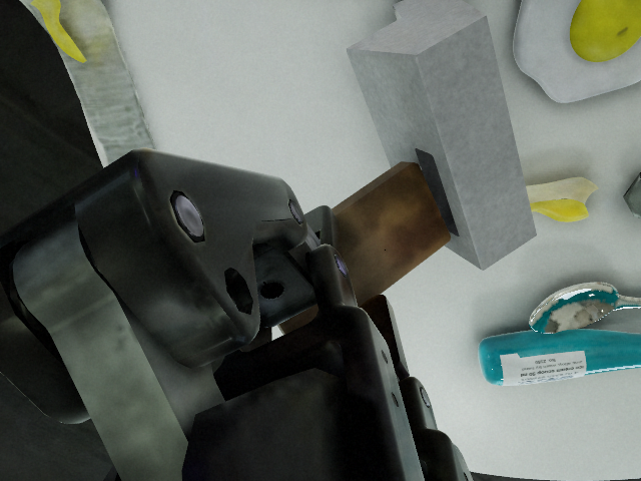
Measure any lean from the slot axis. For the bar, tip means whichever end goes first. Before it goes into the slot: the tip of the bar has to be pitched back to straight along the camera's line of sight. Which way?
Toward the lens
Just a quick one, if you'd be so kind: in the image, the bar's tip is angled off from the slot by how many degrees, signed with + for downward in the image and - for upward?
-4°
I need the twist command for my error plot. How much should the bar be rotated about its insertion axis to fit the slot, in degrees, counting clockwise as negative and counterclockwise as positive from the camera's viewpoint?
-9°
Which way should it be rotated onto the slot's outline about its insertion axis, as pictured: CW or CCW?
CW
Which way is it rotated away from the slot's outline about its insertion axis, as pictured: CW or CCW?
CCW
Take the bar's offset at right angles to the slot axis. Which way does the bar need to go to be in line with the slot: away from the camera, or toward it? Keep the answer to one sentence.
It needs to go toward the camera.
